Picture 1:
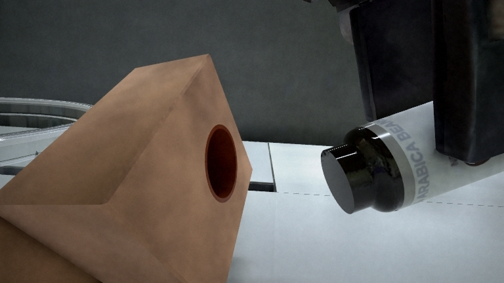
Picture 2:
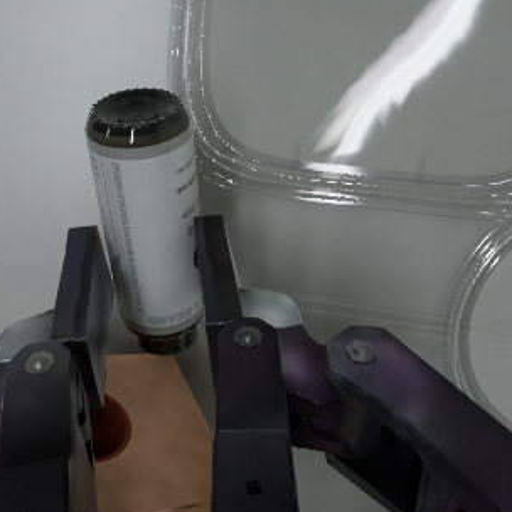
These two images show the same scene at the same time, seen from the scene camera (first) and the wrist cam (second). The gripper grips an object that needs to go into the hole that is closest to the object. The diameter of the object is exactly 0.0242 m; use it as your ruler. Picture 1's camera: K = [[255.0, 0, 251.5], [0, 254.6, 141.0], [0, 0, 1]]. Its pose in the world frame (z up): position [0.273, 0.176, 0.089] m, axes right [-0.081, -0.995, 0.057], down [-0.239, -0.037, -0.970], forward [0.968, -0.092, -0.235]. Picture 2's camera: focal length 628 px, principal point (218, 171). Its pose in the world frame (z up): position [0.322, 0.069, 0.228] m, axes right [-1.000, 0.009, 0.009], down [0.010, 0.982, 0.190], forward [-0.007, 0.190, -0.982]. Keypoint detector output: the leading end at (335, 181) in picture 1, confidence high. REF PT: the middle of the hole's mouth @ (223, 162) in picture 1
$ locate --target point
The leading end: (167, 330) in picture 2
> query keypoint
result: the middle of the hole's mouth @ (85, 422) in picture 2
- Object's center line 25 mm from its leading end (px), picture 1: (419, 151)
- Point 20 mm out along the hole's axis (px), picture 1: (277, 160)
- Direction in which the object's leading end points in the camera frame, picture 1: [-0.95, 0.32, -0.05]
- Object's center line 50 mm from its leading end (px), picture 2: (146, 181)
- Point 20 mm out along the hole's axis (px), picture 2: (104, 372)
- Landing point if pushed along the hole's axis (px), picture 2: (128, 427)
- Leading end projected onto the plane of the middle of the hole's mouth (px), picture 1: (209, 184)
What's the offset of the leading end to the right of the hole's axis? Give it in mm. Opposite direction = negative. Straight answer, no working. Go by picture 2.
12
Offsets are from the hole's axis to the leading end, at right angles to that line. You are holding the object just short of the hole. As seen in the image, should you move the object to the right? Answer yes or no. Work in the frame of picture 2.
No
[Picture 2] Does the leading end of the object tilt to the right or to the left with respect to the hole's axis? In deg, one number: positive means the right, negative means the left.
22
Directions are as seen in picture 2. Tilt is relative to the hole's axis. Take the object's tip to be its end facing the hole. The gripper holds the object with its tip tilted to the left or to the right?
The tip is tilted to the right.
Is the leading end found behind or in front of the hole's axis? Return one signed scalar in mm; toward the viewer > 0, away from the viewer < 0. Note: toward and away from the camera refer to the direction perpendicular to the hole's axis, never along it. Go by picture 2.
-4
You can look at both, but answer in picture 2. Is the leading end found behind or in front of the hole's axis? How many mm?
Behind, 4 mm
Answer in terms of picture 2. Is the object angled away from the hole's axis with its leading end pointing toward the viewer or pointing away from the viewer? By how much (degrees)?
Away, 12 degrees
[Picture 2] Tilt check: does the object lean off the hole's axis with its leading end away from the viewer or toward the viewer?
Away
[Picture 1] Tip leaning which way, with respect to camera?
Toward the camera.
